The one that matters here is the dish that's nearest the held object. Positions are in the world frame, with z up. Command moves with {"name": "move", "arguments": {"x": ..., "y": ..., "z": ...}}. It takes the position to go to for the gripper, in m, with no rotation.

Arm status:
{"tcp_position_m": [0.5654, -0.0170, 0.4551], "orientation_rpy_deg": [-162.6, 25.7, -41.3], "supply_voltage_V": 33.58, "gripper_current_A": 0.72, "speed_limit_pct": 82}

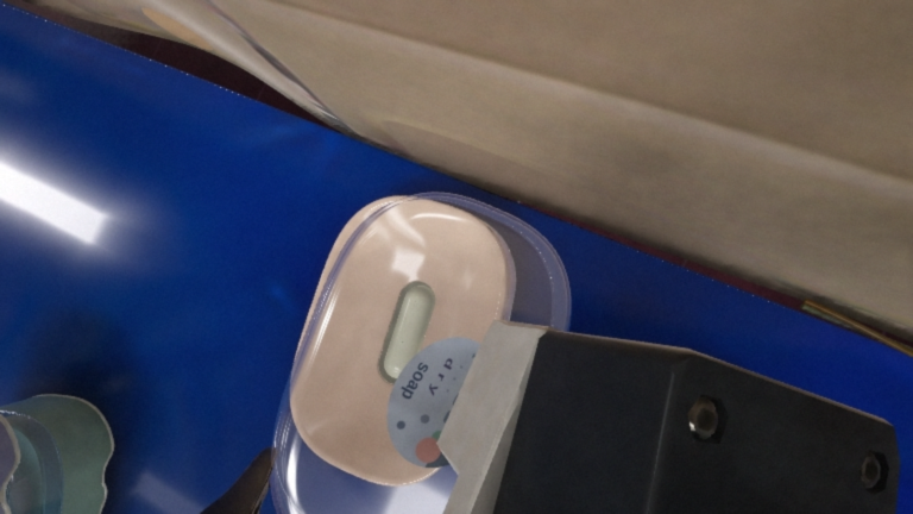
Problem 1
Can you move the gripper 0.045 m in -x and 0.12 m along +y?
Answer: {"name": "move", "arguments": {"x": 0.5204, "y": 0.1030, "z": 0.4551}}
